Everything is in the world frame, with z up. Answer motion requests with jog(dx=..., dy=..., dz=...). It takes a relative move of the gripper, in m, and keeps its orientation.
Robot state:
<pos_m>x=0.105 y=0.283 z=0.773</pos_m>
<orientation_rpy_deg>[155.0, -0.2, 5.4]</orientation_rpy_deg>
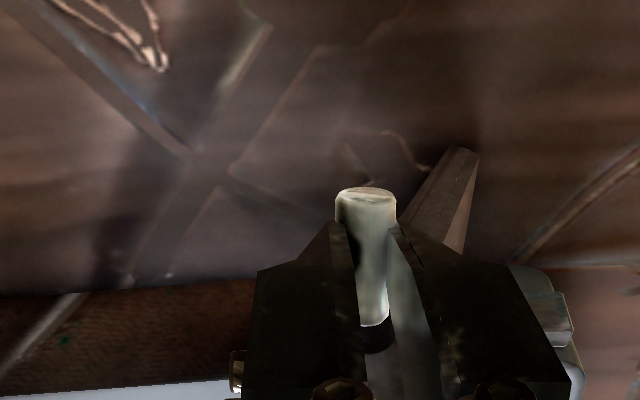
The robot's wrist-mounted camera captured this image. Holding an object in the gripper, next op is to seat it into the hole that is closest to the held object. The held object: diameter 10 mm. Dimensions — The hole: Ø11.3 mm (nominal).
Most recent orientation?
[155.0, -0.2, 5.4]
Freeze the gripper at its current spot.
jog(dx=0.000, dy=0.000, dz=0.000)
